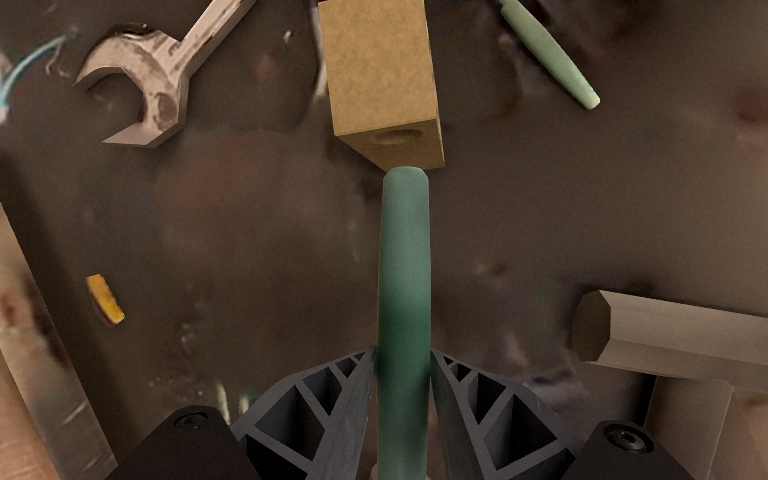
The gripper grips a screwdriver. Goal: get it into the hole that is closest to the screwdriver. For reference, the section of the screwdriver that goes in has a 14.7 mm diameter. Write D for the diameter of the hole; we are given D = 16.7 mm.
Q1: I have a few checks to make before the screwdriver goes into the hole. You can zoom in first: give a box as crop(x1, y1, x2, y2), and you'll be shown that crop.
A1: crop(240, 100, 490, 350)
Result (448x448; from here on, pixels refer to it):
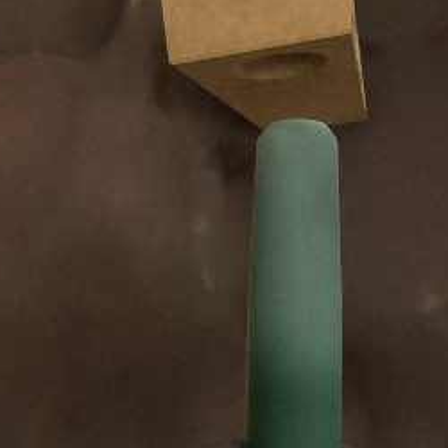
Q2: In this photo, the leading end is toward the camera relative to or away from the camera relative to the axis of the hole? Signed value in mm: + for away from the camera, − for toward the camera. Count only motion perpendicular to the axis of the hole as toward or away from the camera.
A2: 1.6
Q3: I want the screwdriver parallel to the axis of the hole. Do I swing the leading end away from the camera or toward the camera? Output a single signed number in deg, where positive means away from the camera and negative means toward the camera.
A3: -8
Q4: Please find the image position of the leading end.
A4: [297, 121]
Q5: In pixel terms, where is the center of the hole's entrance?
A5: [279, 66]
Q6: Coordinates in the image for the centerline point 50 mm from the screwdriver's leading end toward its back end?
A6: [292, 413]
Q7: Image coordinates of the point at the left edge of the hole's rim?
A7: [230, 73]
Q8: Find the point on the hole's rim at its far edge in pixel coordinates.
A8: [281, 77]
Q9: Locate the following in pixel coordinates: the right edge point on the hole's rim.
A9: [328, 60]
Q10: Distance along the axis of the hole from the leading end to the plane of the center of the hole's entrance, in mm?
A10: 9.5 mm
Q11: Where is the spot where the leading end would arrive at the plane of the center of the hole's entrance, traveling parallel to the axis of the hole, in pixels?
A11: [291, 67]
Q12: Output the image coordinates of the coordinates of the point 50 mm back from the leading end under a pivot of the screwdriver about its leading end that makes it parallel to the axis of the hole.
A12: [331, 404]
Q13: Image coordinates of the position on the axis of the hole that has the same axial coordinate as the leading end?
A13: [285, 122]
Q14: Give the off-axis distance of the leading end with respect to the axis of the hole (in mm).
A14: 2.6 mm
